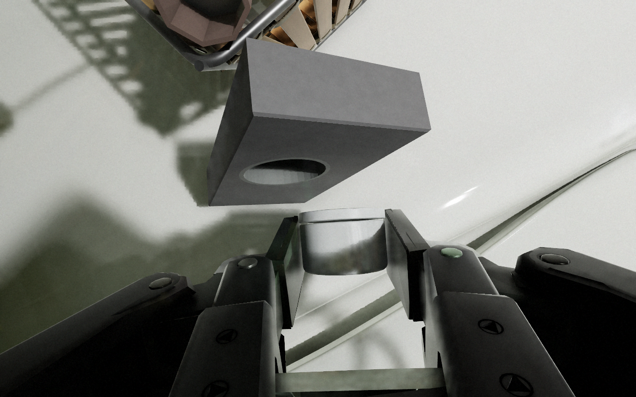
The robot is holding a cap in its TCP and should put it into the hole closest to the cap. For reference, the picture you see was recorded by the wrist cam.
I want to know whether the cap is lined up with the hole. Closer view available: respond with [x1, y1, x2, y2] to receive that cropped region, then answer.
[130, 0, 460, 330]
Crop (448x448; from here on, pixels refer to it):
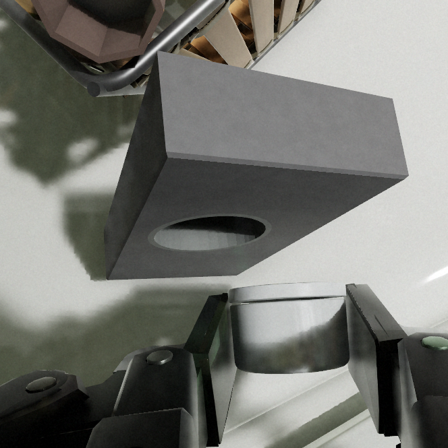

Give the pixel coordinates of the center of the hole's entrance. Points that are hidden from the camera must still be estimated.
(210, 235)

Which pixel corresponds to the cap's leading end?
(285, 287)

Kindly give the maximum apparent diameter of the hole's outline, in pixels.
112 px

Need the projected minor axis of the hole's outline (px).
32 px

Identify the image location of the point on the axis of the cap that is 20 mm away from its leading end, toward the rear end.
(290, 364)

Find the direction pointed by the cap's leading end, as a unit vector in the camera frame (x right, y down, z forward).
[-0.06, -0.99, 0.11]

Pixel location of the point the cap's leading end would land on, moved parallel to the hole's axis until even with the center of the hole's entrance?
(276, 219)

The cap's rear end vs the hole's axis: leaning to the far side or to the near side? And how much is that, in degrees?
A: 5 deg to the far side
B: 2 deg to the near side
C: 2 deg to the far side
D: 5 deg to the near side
A

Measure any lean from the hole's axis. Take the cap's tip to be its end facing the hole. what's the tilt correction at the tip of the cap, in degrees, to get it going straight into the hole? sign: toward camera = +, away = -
-5°

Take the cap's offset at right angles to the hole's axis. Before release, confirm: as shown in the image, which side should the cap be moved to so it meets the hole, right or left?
Left

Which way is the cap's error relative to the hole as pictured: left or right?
Right

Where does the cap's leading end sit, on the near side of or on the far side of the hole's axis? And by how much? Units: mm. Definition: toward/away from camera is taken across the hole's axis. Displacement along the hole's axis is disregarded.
near side, 7.4 mm

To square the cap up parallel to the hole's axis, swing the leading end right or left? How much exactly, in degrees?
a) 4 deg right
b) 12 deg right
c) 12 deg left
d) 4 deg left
d

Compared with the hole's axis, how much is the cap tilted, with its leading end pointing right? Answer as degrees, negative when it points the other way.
+4
